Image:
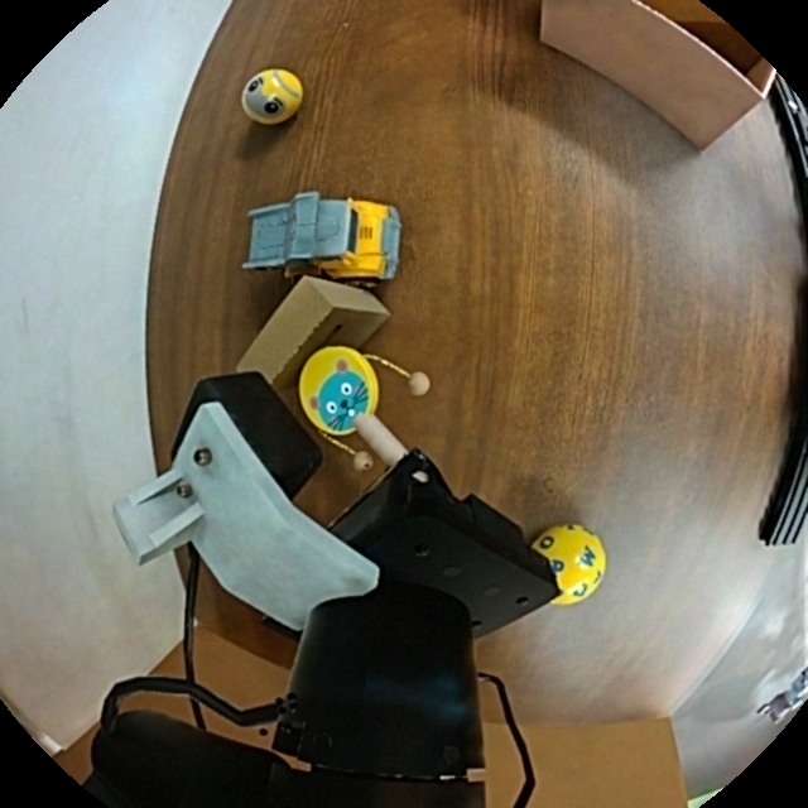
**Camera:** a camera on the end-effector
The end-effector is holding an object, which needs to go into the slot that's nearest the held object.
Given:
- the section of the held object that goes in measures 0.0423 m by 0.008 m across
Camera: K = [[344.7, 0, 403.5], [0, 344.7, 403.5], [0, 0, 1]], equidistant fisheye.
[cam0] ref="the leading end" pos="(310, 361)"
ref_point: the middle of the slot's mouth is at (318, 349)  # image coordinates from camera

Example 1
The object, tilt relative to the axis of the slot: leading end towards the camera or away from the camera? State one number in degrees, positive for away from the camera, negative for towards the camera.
8
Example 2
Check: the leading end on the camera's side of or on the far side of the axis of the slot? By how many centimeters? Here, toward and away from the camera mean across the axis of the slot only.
Hard to tell from this view: somewhere between 1.00 cm to the camera's side and 0.10 cm to the far side. I'd look again from closer, or from another side.
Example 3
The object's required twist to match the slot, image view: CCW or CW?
CW
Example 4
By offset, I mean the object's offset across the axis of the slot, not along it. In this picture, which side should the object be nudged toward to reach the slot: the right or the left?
It should be nudged toward the right.
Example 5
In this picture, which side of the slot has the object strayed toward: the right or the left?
It has strayed toward the left.
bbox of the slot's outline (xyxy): [295, 324, 343, 373]
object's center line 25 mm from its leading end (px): (336, 390)
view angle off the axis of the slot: 72°
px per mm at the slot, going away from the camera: 0.5
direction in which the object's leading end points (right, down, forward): [-0.68, -0.71, 0.16]
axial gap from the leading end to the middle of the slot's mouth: 0.30 cm
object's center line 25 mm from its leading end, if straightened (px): (336, 391)
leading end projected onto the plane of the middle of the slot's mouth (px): (307, 357)
